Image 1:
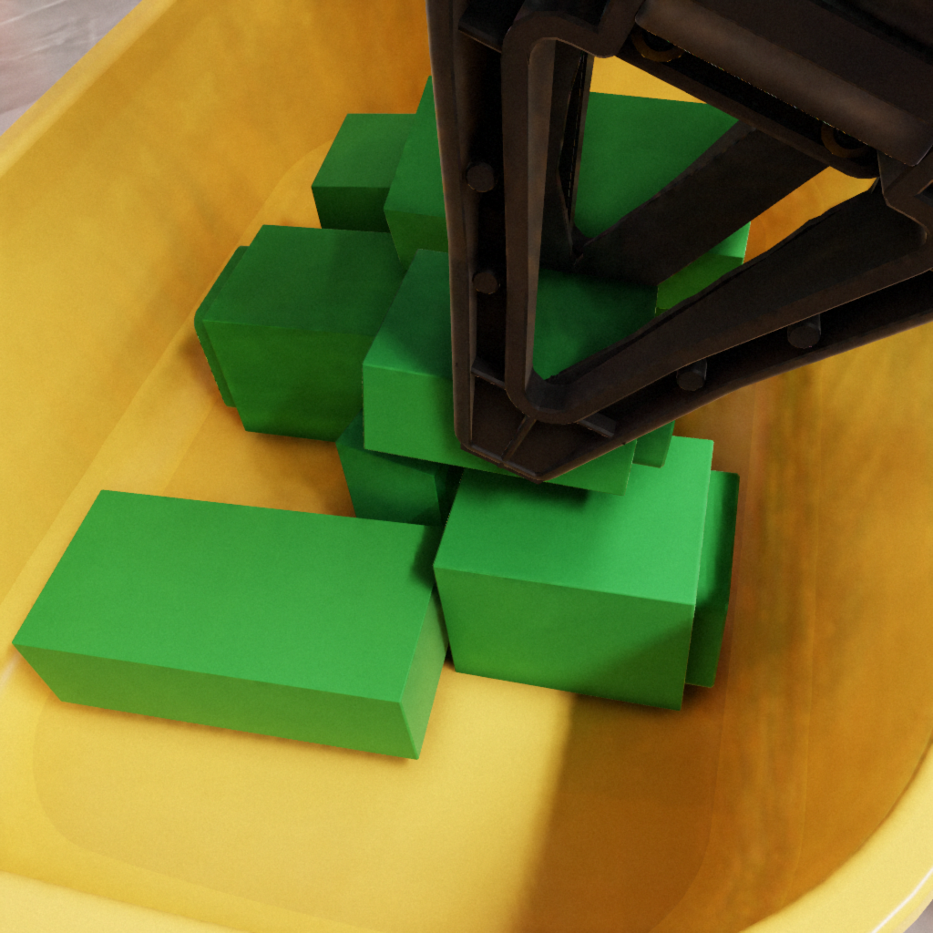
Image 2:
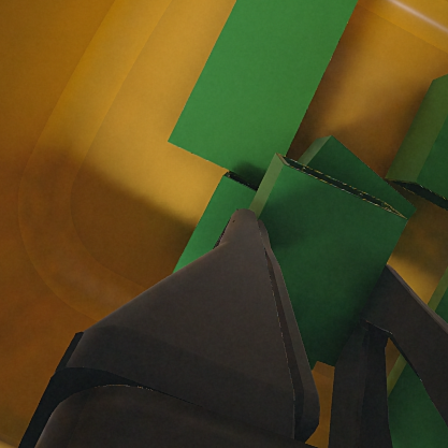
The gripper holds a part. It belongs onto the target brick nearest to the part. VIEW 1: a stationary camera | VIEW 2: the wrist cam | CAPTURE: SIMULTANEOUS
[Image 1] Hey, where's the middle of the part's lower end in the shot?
(510, 406)
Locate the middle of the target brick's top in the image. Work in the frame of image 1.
(578, 500)
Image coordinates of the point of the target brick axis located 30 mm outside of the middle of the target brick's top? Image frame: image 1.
(575, 355)
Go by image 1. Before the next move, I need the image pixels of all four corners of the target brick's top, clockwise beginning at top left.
(480, 412), (715, 438), (697, 606), (430, 566)
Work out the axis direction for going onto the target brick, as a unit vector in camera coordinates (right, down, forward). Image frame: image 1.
[0.10, 0.66, 0.75]
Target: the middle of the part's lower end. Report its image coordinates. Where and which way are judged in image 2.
(299, 245)
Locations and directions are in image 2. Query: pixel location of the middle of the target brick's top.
(243, 265)
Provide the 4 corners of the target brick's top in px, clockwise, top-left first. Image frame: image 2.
(222, 173), (328, 226), (264, 357), (153, 306)
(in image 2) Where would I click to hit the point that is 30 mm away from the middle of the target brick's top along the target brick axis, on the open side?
(243, 295)
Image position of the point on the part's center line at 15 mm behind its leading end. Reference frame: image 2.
(310, 268)
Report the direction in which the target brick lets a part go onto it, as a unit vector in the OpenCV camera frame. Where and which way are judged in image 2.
[-0.12, 0.04, 0.99]
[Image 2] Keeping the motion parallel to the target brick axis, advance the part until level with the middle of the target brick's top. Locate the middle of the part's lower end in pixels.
(295, 239)
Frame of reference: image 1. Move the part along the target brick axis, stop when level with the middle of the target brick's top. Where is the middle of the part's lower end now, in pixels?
(514, 446)
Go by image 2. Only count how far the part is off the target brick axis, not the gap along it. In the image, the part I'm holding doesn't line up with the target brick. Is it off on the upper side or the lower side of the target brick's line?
upper
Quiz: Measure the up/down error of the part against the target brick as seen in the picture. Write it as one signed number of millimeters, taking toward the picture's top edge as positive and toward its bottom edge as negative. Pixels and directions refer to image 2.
+6.5 mm
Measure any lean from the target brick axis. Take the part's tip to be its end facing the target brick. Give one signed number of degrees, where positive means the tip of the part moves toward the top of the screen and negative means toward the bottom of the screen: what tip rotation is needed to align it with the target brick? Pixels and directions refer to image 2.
-10
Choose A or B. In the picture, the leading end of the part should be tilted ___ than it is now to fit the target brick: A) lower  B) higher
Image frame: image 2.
A
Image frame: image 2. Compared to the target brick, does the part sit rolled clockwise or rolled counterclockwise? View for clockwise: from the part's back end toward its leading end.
counterclockwise
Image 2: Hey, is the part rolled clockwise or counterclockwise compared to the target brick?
counterclockwise
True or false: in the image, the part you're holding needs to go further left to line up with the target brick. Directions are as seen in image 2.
True
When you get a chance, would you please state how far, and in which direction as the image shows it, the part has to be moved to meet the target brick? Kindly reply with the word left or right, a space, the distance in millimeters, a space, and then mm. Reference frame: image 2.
left 14.0 mm
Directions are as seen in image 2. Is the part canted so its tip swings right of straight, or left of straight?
Left
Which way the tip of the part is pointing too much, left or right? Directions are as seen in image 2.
It points too much to the left.
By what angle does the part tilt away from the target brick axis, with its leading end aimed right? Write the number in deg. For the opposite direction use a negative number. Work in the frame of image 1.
-9
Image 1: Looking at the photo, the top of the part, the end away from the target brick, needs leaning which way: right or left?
left
